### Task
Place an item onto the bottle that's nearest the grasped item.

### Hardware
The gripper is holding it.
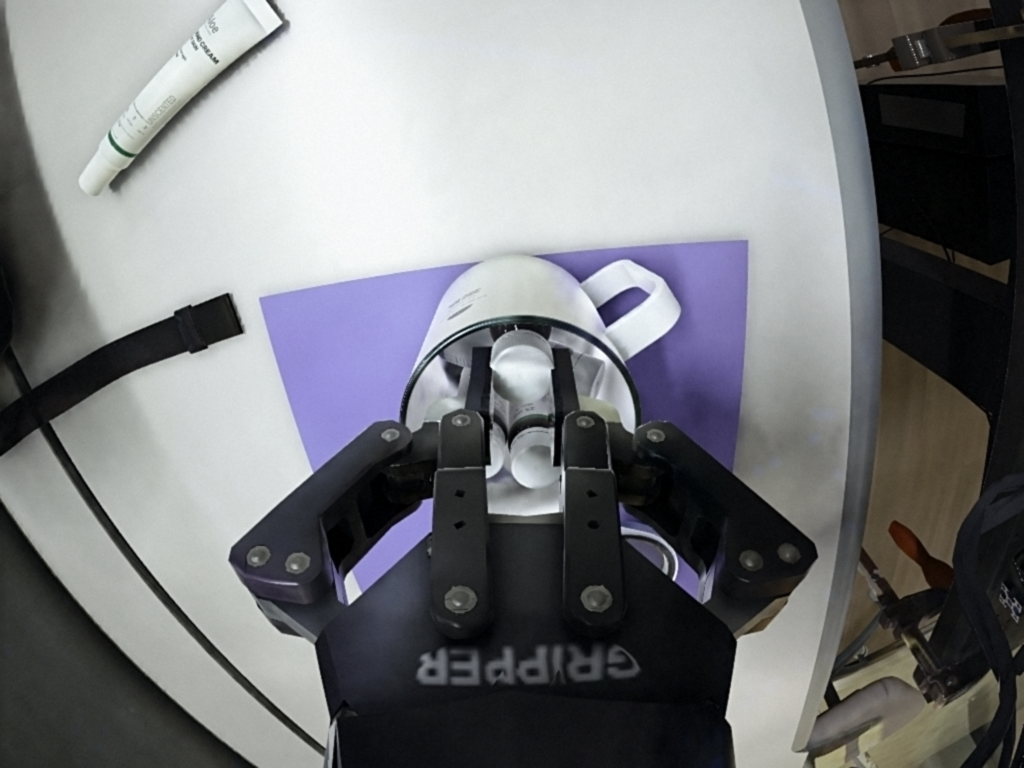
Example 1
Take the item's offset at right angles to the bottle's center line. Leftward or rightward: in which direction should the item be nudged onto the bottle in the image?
Rightward
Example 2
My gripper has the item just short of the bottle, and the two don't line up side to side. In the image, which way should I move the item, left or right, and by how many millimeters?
Right, 0.6 mm
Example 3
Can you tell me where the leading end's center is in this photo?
(521, 358)
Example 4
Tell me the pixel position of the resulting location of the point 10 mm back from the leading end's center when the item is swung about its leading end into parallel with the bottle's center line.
(522, 370)
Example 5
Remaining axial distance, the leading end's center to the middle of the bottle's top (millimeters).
10.8 mm
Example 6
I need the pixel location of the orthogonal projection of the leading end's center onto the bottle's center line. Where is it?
(522, 346)
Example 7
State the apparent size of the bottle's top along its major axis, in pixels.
45 px
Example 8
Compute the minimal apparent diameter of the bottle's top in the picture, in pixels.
42 px
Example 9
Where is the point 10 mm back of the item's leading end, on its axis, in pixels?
(521, 371)
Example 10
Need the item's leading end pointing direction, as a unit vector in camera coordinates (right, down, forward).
[0.00, -0.44, 0.90]
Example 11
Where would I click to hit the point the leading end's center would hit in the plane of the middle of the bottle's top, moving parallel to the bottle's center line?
(520, 347)
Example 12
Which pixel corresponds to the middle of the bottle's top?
(521, 335)
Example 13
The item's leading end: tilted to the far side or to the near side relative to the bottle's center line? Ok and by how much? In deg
near side, 0.6°
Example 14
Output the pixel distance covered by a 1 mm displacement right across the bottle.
2.8
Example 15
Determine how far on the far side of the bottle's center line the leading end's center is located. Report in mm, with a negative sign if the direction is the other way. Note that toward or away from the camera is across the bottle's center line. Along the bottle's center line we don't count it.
+4.5
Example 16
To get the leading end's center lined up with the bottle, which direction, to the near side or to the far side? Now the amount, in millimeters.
near side, 4.5 mm
